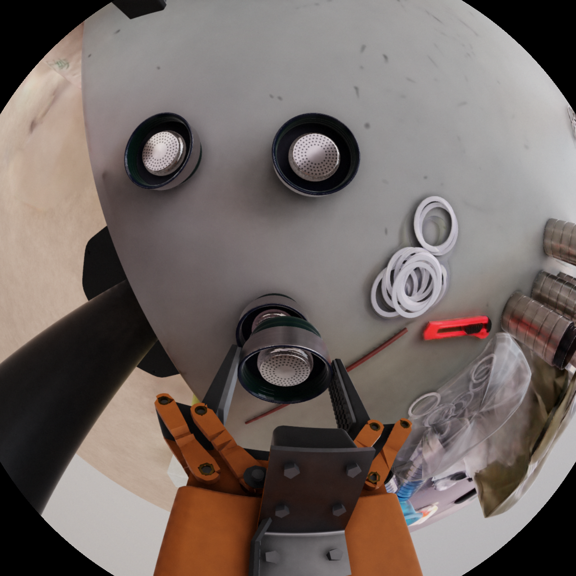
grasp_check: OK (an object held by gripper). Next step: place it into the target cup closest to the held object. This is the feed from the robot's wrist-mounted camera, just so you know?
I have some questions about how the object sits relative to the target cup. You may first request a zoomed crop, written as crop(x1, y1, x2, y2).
crop(210, 240, 400, 430)
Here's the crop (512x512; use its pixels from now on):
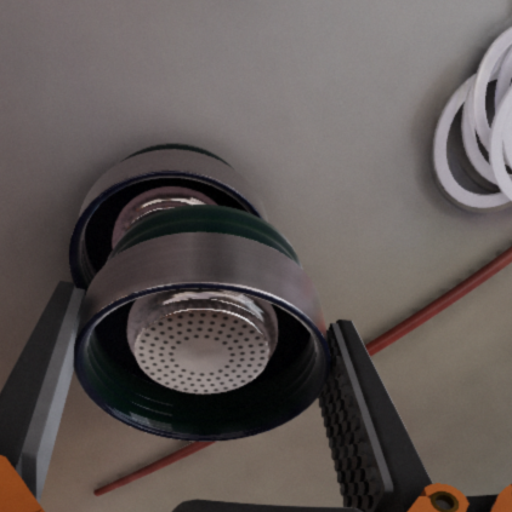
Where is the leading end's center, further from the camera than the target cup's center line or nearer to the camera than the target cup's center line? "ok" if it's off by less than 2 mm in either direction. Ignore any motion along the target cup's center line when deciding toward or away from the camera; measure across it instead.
Nearer
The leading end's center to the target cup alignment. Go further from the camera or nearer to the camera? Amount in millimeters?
Further, 3.2 mm
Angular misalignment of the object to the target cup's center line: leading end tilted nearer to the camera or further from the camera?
Nearer
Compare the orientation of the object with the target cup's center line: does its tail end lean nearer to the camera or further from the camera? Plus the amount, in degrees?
Further, 11°
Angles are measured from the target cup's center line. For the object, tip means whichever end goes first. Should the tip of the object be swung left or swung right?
It should be swung left.
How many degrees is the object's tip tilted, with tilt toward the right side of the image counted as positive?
2°
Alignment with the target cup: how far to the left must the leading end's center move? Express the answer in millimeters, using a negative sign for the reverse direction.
10.3
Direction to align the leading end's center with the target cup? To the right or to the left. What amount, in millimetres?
Left, 10.3 mm
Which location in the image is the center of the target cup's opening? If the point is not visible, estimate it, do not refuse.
(171, 266)
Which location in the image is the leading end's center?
(203, 280)
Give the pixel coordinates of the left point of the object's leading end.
(107, 277)
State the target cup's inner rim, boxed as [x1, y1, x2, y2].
[73, 176, 269, 342]
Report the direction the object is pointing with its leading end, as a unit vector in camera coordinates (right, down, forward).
[0.01, -0.49, 0.87]
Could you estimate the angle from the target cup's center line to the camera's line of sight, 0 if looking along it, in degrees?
32°
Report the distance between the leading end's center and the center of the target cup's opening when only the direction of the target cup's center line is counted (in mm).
13.7 mm
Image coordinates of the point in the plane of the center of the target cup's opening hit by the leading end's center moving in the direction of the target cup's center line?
(203, 258)
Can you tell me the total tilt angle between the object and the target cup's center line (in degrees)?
11°
